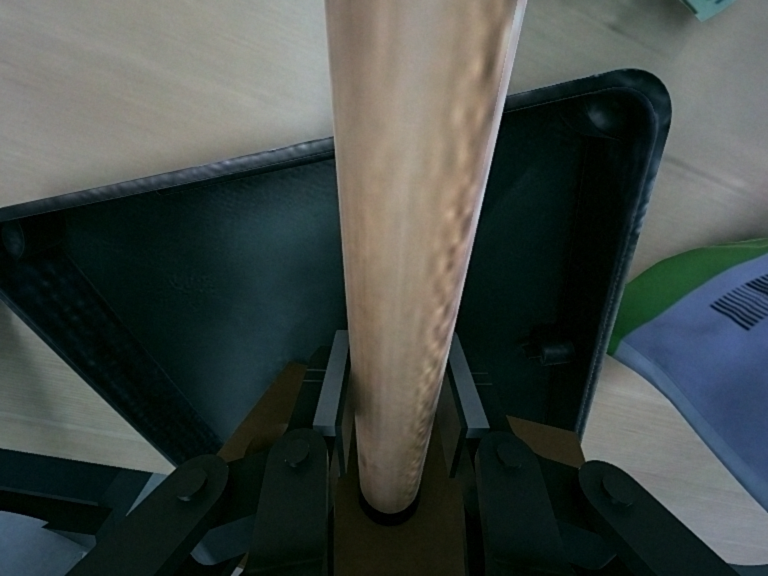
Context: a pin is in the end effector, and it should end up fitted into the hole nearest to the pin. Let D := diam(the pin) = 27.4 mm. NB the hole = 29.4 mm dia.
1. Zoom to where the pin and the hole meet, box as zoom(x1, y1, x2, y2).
zoom(290, 280, 560, 550)
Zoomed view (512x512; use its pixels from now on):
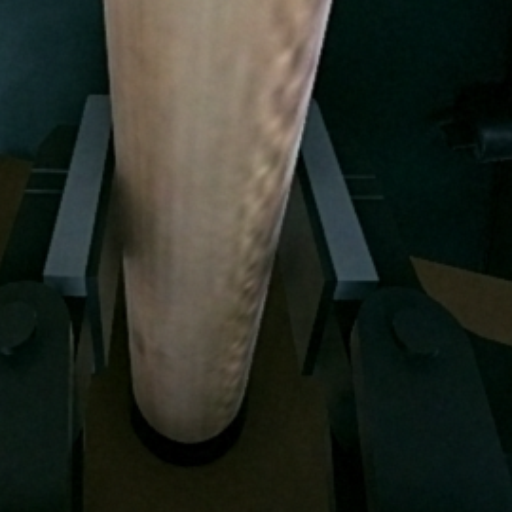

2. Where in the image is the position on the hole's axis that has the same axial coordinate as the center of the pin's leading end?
(187, 389)

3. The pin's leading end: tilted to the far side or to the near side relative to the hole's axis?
far side

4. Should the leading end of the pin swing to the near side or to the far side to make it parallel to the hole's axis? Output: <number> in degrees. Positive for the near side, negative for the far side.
5

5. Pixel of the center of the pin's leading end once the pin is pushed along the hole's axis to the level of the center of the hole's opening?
(188, 380)

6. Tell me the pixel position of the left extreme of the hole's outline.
(127, 384)

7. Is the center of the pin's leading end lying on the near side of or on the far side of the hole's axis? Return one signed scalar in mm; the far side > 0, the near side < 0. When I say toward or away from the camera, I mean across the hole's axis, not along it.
2.9

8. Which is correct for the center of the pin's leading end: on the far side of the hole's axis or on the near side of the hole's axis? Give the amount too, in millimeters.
far side, 2.9 mm

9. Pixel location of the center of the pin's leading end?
(188, 376)

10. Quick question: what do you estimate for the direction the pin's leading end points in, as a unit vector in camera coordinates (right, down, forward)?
[-0.02, 0.81, 0.59]

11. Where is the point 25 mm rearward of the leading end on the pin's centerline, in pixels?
(191, 329)

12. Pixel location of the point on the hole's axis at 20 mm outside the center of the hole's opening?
(191, 348)

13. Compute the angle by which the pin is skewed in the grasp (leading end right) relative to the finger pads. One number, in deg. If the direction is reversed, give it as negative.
0

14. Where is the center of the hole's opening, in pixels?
(187, 393)

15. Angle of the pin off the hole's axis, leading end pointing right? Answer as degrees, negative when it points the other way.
0

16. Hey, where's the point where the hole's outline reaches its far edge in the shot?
(192, 332)

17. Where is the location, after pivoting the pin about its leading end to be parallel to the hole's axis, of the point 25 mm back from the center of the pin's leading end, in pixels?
(193, 318)
